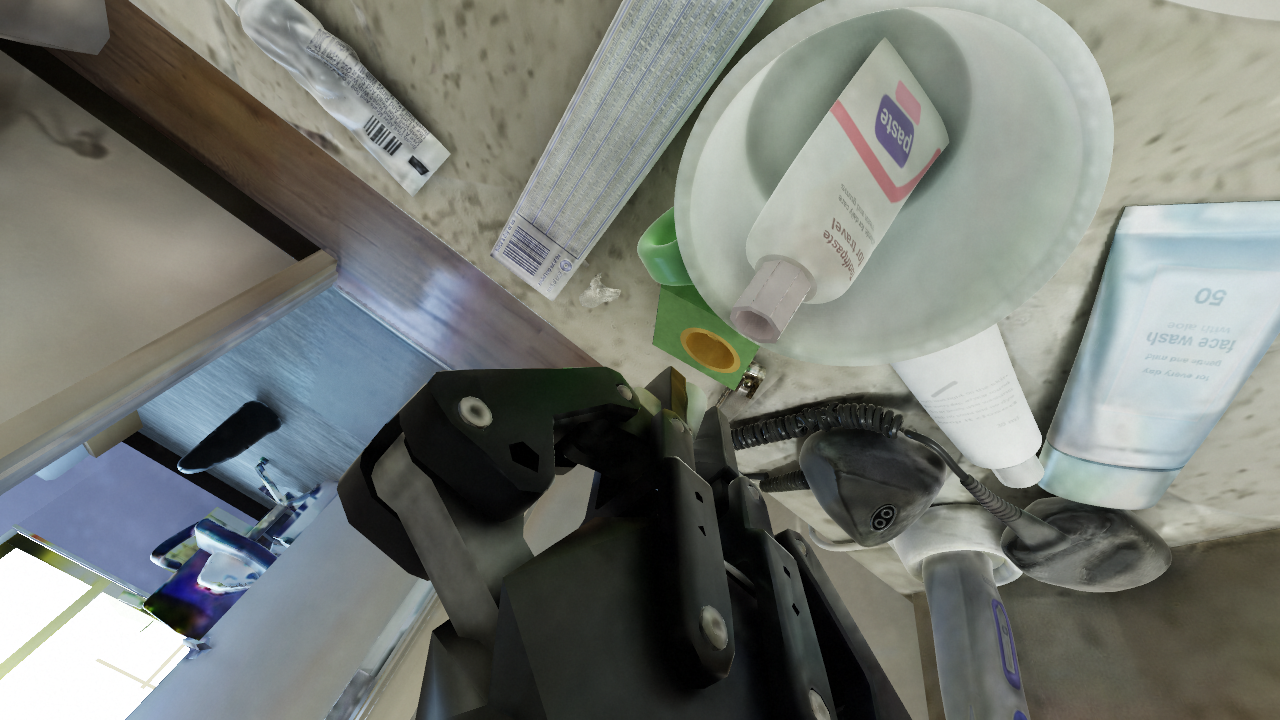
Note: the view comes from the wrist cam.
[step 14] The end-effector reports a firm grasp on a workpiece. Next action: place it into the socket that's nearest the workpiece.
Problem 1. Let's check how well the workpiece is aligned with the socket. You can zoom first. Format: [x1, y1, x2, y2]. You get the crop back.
[640, 320, 760, 440]
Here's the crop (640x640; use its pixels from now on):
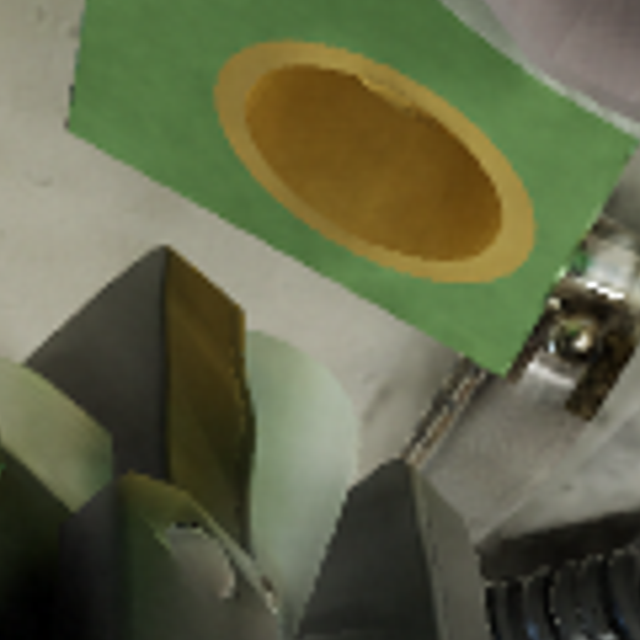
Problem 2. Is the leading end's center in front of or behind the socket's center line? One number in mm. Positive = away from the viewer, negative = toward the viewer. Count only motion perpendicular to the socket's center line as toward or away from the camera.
-0.3
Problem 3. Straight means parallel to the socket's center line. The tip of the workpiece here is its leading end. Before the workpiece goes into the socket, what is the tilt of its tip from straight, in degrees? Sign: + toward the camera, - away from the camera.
-29°
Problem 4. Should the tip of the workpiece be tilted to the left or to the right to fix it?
The tip should be tilted to the right.
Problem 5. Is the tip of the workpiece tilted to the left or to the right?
The tip is tilted to the left.
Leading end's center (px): (235, 423)
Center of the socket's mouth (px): (370, 165)
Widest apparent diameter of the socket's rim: 289 px
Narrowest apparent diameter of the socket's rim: 144 px
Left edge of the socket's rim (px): (248, 89)
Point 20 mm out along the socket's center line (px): (237, 374)
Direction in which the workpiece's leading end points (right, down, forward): [0.25, -0.53, 0.81]
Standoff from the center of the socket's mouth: 23.4 mm
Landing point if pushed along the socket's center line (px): (391, 176)
